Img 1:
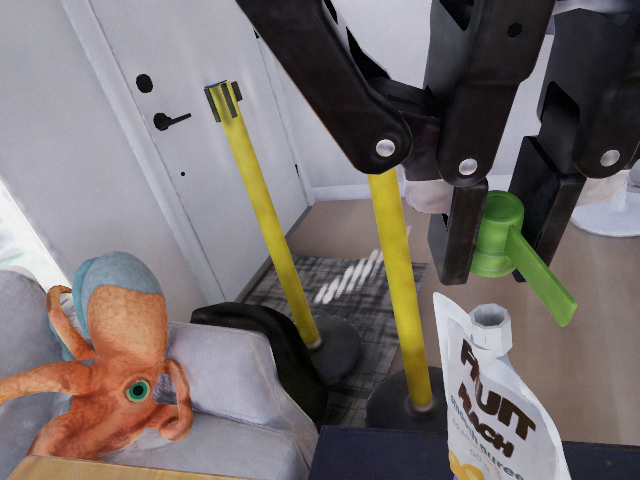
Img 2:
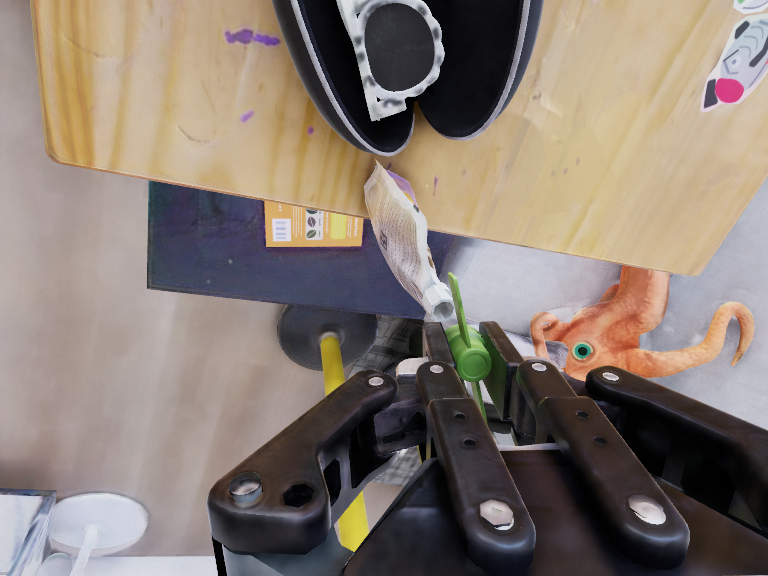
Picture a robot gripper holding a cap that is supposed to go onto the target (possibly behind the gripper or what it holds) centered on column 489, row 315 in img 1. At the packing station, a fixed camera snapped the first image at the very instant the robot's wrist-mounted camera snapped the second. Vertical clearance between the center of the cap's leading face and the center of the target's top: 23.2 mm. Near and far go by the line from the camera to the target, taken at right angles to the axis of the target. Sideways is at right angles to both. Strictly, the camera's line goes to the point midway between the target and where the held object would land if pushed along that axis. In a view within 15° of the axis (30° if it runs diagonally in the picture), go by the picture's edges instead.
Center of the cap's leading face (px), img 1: (487, 254)
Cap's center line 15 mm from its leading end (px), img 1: (495, 218)
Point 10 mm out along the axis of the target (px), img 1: (487, 291)
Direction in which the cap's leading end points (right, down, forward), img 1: [0.13, 0.67, 0.73]
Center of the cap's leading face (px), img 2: (459, 345)
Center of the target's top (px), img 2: (443, 310)
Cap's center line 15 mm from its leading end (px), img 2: (470, 360)
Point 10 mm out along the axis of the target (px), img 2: (451, 323)
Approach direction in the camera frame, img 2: [-0.22, -0.50, 0.84]
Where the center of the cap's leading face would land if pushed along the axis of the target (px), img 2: (440, 313)
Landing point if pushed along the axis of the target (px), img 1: (492, 313)
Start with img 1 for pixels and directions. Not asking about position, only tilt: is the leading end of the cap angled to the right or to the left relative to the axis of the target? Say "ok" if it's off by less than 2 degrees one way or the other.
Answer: Left
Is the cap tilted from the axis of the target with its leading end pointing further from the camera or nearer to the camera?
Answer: Further
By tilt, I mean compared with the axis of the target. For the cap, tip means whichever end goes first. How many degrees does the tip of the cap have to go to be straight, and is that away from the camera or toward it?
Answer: 15°, toward the camera
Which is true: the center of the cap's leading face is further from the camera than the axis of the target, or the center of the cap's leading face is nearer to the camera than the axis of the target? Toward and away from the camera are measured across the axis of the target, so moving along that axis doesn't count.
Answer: Further
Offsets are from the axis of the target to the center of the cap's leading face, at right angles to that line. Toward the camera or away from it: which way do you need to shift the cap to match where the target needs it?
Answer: Toward
